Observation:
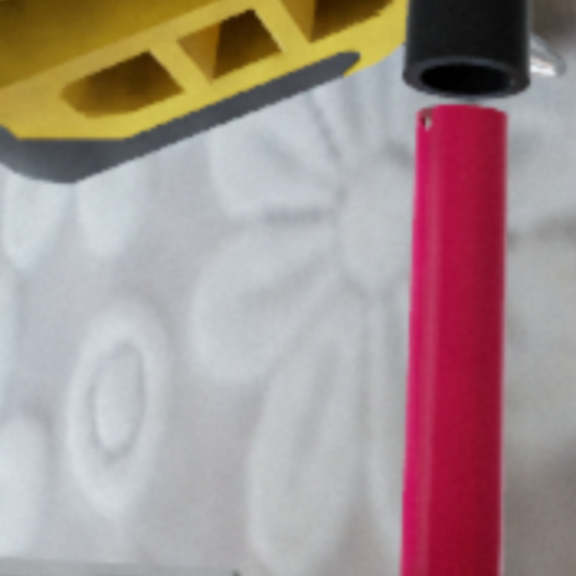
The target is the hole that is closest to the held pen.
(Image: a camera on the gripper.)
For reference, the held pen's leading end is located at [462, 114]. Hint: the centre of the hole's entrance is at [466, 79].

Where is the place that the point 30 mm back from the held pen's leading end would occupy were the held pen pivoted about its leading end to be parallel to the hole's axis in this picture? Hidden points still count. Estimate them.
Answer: [448, 522]
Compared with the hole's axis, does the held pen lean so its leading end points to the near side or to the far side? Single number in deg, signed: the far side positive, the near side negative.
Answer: -7.5
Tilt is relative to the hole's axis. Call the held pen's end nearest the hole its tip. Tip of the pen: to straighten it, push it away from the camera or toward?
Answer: Away
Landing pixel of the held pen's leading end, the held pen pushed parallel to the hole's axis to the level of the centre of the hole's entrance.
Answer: [464, 78]
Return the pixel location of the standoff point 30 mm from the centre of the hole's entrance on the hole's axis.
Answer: [452, 477]
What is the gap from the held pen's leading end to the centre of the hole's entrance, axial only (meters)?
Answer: 0.003 m
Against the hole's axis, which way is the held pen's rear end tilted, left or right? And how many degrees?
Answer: right, 0.7°
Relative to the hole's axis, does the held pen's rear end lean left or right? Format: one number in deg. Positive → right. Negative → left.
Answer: +0.7
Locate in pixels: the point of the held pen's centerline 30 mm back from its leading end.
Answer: [453, 526]
